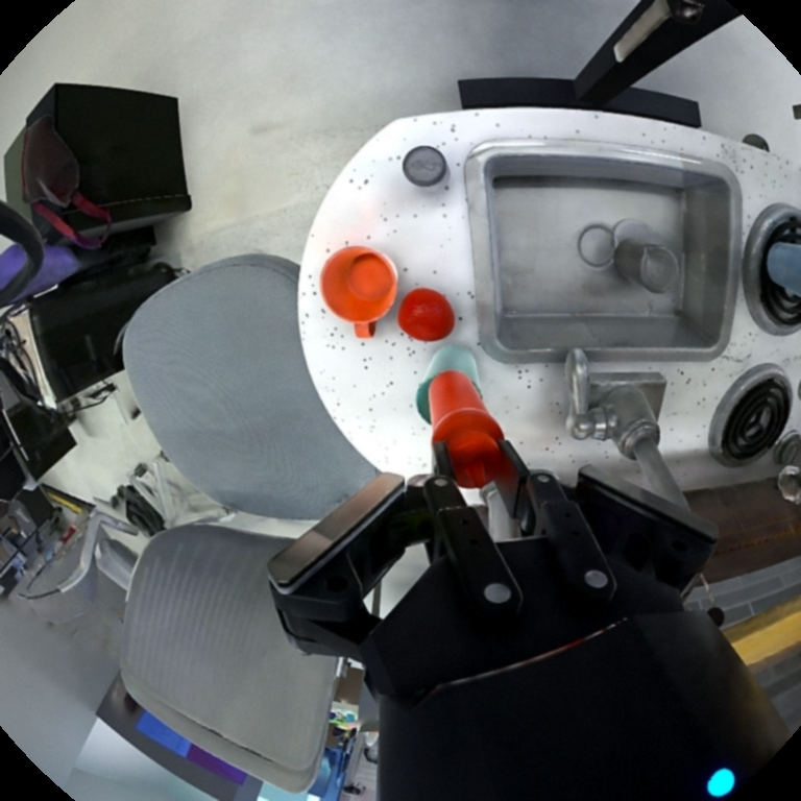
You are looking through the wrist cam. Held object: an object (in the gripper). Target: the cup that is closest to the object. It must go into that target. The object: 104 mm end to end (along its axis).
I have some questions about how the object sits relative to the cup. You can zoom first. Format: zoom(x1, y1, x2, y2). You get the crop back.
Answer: zoom(340, 300, 560, 520)
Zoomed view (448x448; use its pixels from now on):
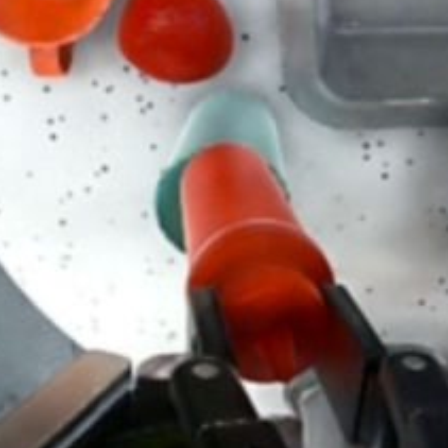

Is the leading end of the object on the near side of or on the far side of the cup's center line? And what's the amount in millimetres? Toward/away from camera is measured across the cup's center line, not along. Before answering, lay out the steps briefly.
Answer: Leading end at [226, 185], cup at [221, 209]
Gap along the axis ≈ 3.8 mm
Pushed straight in, it lands at [226, 180]
Its miss has a component of 29.8 px to the near side
Scale that way ≈ 2.54 px/mm
Offset = 29.8 / 2.54 = 11.7 mm
Answer: Near side, 11.7 mm

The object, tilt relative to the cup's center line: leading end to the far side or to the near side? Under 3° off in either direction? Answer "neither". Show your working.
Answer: Leading end at [226, 185]
50 mm back along its center line: [248, 255]
If it were straight, that would be at [215, 271]
The difference has a component of 17.4 px to the near side
At about 2.99 px/mm, that's 17.4 / 2.99 = 5.8 mm
Its rear end leans asin(5.8 / 50) = 7° that way, so its leading end points to the far side
Answer: Far side

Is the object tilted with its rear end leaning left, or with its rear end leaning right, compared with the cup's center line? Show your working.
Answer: Leading end at [226, 185]
50 mm back along its center line: [248, 255]
If it were straight, that would be at [215, 271]
The difference has a component of 30.7 px right
At about 3.62 px/mm, that's 30.7 / 3.62 = 8.5 mm
Its rear end leans asin(8.5 / 50) = 10° that way, so its leading end points left
Answer: Right
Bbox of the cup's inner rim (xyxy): [156, 150, 286, 263]
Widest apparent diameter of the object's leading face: 92 px
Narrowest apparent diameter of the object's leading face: 84 px
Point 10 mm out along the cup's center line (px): [219, 224]
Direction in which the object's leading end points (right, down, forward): [0.01, -0.41, 0.91]
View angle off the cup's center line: 30°
